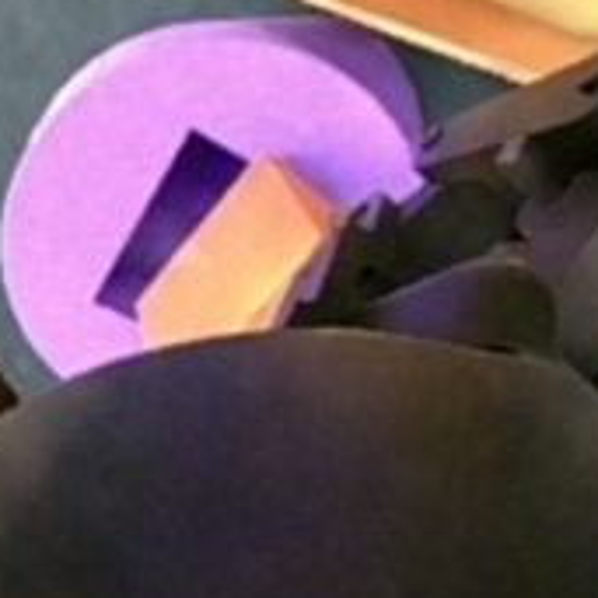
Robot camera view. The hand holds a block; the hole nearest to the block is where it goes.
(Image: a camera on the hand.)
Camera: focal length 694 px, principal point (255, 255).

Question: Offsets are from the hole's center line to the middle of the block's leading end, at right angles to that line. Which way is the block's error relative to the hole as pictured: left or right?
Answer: Right

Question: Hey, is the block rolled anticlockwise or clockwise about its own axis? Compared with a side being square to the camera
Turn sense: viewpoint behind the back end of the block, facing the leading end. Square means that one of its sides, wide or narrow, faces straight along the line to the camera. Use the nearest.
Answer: anticlockwise

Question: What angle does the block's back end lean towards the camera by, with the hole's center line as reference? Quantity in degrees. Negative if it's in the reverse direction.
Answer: -3.1

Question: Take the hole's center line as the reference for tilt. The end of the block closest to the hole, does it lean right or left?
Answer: It leans left.

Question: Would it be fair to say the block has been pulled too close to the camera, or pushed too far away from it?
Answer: pushed

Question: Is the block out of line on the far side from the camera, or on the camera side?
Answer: On the far side from the camera, 5.0 mm.

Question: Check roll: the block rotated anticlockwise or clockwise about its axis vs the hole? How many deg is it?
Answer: 9.5° clockwise

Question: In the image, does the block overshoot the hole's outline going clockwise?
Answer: Yes.

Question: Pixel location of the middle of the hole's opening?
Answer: (224, 260)

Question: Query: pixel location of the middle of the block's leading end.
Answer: (266, 276)

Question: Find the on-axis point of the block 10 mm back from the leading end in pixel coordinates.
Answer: (276, 293)

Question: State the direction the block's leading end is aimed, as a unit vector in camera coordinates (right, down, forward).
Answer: [-0.25, -0.43, 0.87]

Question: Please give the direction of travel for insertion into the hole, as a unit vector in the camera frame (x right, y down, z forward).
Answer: [-0.15, -0.42, 0.90]

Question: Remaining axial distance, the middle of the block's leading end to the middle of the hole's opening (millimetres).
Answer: 7.1 mm

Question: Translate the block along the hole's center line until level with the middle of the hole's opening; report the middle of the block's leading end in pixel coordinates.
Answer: (262, 264)
